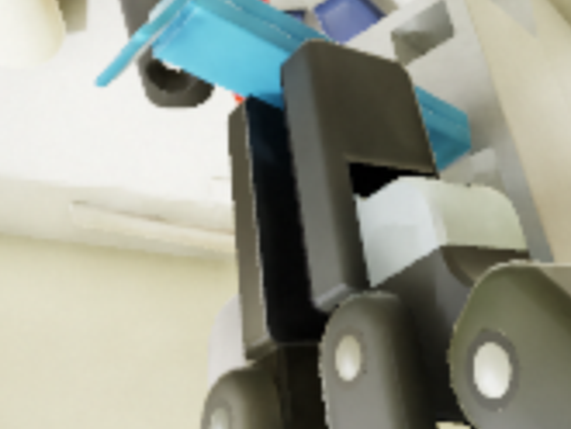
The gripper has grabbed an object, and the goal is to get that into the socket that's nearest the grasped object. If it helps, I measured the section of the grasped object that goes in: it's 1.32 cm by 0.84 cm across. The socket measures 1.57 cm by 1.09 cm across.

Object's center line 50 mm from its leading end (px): (206, 28)
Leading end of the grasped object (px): (446, 147)
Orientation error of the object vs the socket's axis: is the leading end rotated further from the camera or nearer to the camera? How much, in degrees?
Nearer, 15°
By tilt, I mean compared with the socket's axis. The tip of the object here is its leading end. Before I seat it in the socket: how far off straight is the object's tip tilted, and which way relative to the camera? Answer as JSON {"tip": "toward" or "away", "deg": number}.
{"tip": "toward", "deg": 15}
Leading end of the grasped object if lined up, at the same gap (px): (451, 184)
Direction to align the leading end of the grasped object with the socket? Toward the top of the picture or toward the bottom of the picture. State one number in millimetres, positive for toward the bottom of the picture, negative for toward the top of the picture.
6
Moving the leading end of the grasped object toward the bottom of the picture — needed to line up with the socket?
Yes
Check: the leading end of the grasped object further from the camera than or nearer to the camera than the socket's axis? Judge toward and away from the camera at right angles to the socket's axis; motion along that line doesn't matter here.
Further
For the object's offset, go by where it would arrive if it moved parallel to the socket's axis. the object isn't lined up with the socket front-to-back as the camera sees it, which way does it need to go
forward, toward the camera
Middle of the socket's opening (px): (465, 190)
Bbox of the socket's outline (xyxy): [425, 145, 509, 235]
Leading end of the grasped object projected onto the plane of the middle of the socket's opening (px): (460, 154)
